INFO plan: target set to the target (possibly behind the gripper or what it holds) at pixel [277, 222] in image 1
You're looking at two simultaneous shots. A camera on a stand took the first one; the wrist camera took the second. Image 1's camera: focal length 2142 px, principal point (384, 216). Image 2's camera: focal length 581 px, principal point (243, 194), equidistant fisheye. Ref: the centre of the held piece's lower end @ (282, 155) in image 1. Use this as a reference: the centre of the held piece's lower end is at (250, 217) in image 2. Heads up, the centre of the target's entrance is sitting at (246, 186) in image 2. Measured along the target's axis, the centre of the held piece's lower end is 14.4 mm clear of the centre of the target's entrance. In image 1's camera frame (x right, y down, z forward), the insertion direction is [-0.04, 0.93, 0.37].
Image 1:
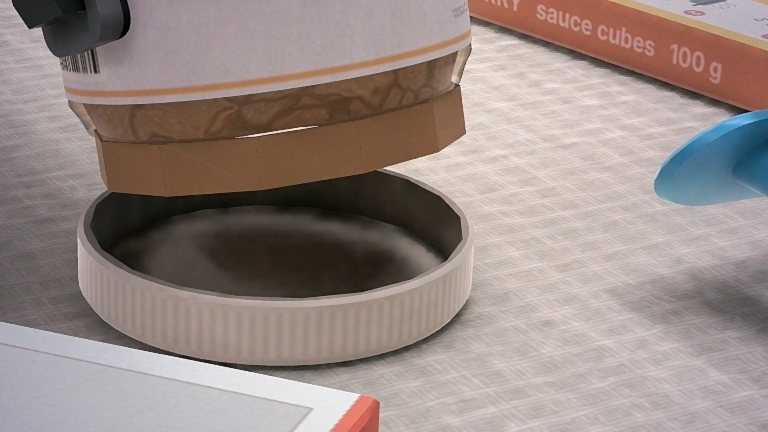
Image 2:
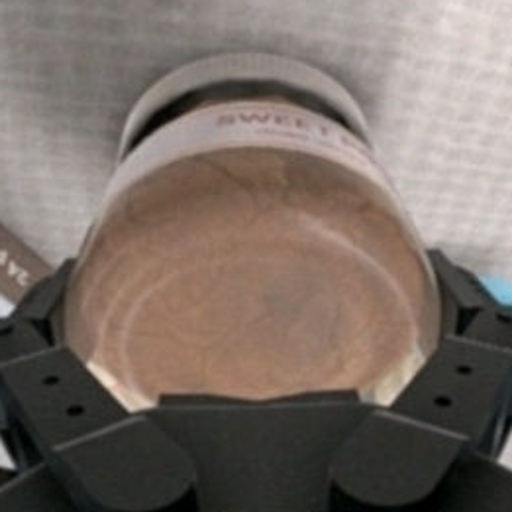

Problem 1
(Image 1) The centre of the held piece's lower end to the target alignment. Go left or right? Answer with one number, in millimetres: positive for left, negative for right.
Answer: 0.6
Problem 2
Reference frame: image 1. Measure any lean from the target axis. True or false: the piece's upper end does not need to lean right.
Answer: false
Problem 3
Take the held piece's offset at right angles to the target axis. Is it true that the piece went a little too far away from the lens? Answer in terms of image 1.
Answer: Yes
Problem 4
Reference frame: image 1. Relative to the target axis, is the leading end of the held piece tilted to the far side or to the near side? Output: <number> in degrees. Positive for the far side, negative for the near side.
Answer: -11
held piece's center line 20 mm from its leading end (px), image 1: (269, 59)
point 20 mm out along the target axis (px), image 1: (279, 131)
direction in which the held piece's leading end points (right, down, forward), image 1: [0.13, 0.97, 0.19]
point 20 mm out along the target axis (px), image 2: (247, 231)
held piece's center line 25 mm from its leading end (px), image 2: (251, 264)
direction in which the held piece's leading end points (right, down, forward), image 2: [0.00, -0.46, 0.89]
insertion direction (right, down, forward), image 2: [-0.01, -0.67, 0.74]
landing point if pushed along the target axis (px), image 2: (249, 185)
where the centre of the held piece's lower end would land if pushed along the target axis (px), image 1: (280, 220)
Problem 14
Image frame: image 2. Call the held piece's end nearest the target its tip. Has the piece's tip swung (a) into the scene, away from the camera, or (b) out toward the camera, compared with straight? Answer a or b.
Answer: a
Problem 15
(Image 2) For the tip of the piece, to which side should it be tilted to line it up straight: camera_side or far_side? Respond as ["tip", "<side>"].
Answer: ["tip", "camera_side"]
